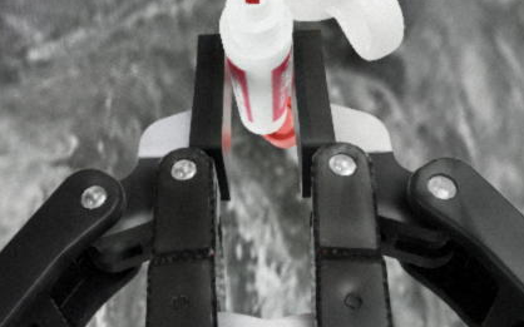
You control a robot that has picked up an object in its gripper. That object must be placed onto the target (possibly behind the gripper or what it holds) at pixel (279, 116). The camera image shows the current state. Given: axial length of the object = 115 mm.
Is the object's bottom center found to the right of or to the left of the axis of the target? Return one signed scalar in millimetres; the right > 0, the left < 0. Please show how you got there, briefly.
Bottom at (263,112), target at (279,116)
Gap along the axis ≈ 1.1 mm
Pushed straight on, it lands at (263,112)
Its miss has a component of 15.6 px to the left
Scale that way ≈ 2.71 px/mm
Offset = 15.6 / 2.71 = 5.8 mm
Final answer: -5.8
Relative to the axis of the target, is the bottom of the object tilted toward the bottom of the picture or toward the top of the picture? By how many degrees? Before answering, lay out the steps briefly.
Bottom at (263,112)
50 mm back along its center line: (260,75)
If it were straight, that would be at (244,83)
The difference has a component of 7.7 px toward the top of the picture
At about 3.31 px/mm, that's 7.7 / 3.31 = 2.3 mm
Its tail end leans asin(2.3 / 50) = 3° that way, so its bottom points toward the bottom of the picture
Final answer: Down, 3°
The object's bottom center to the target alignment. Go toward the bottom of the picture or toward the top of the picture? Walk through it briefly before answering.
Bottom at (263,112), target at (279,116)
Gap along the axis ≈ 1.1 mm
Pushed straight on, it lands at (263,112)
Its miss has a component of 4.1 px toward the top of the picture
Scale that way ≈ 2.67 px/mm
Offset = 4.1 / 2.67 = 1.5 mm
Final answer: Down
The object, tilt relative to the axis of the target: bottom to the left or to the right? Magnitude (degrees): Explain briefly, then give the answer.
Bottom at (263,112)
50 mm back along its center line: (260,75)
If it were straight, that would be at (244,83)
The difference has a component of 16.0 px to the right
At about 3.38 px/mm, that's 16.0 / 3.38 = 4.7 mm
Its tail end leans asin(4.7 / 50) = 5° that way, so its bottom points to the left
Final answer: Left, 5°
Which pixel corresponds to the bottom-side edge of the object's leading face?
(263,135)
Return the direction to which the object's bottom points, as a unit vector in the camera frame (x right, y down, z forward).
[0.10, 0.29, 0.95]
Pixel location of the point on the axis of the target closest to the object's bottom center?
(278,115)
